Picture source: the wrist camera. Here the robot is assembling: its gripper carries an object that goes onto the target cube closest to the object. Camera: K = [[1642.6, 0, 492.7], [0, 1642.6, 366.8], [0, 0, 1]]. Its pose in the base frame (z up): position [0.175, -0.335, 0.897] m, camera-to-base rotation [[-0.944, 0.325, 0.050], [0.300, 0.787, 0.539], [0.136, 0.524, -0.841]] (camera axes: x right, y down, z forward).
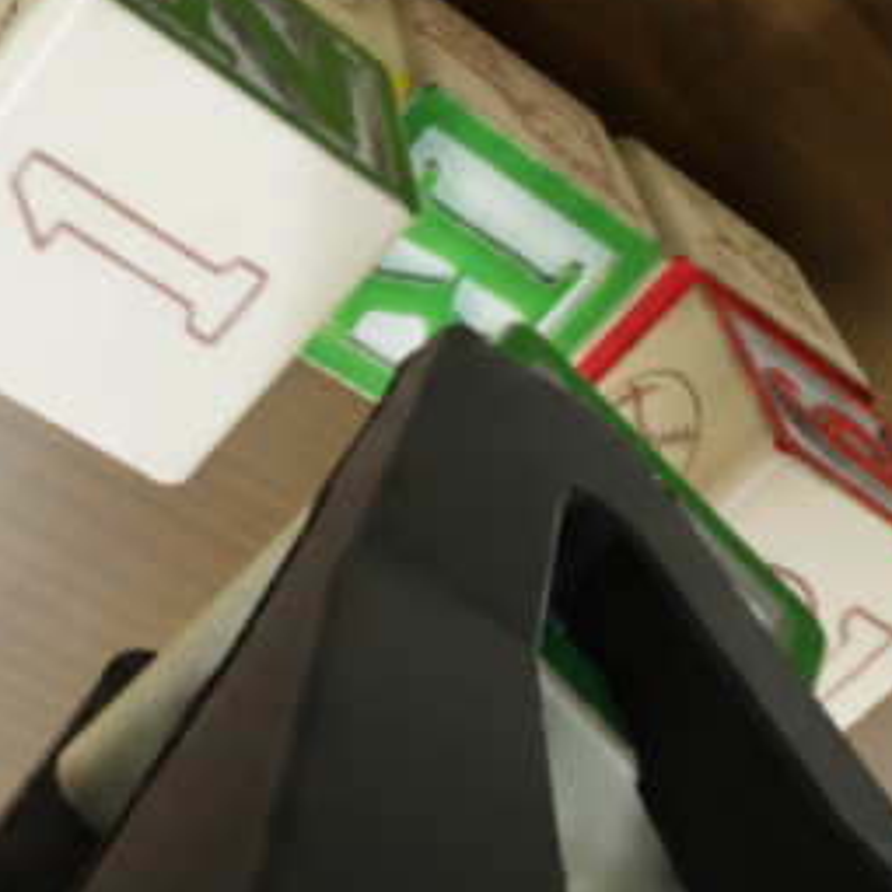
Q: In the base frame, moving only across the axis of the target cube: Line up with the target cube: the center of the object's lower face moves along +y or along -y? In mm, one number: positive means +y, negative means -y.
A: 0.4

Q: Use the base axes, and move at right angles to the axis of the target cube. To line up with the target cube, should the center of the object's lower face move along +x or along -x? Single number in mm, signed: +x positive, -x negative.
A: 0.2

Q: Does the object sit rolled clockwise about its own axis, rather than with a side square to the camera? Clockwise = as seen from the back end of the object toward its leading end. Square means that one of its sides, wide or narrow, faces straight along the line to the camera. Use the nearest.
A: Yes

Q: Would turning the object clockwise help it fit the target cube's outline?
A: No.

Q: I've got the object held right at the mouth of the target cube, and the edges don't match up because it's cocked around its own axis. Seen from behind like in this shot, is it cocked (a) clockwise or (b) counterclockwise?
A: a

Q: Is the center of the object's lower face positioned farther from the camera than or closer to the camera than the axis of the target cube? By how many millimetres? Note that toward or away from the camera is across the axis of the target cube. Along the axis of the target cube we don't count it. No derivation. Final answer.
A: Closer, 0.4 mm

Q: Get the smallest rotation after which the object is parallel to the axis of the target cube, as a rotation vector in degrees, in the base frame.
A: [-21, -21, 0]

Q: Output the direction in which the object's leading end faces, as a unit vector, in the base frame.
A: [-0.34, 0.35, -0.87]

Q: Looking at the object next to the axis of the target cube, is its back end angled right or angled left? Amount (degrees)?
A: Left, 22°

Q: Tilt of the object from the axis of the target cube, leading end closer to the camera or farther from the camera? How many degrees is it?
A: Farther, 20°

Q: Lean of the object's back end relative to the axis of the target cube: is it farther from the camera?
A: No
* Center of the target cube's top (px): (454, 285)
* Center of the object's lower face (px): (532, 598)
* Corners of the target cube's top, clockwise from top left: (428, 74), (675, 251), (476, 467), (229, 320)
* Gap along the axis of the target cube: 46.7 mm
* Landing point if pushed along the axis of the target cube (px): (455, 281)
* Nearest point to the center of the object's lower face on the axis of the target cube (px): (530, 604)
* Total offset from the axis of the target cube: 0.5 mm
